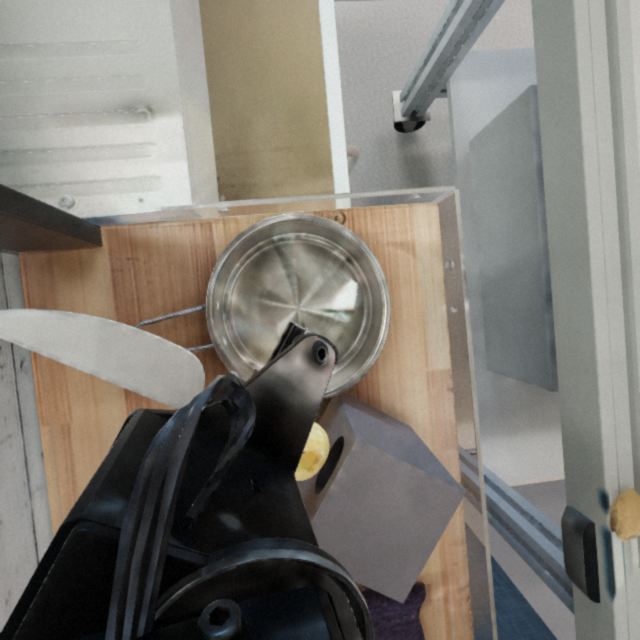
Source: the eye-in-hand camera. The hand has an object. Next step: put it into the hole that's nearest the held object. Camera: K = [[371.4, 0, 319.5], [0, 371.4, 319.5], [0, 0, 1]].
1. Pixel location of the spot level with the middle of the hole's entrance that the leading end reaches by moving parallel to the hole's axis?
(330, 463)
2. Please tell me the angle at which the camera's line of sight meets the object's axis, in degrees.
68
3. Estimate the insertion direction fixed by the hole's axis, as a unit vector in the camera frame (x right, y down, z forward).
[0.88, 0.47, 0.09]
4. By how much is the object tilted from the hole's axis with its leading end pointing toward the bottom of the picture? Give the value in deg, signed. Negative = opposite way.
-1
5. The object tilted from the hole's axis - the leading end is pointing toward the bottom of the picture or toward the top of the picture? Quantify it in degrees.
1 degree up
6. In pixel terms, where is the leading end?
(324, 460)
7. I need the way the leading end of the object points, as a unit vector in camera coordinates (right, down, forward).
[0.85, 0.49, 0.21]
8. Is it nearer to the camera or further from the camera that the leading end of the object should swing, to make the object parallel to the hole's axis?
nearer
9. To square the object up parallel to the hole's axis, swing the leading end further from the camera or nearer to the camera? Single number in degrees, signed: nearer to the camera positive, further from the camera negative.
+7
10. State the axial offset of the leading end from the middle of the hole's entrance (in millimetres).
3
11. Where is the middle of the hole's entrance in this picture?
(329, 464)
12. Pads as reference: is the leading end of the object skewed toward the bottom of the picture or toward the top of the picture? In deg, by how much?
1 degree down
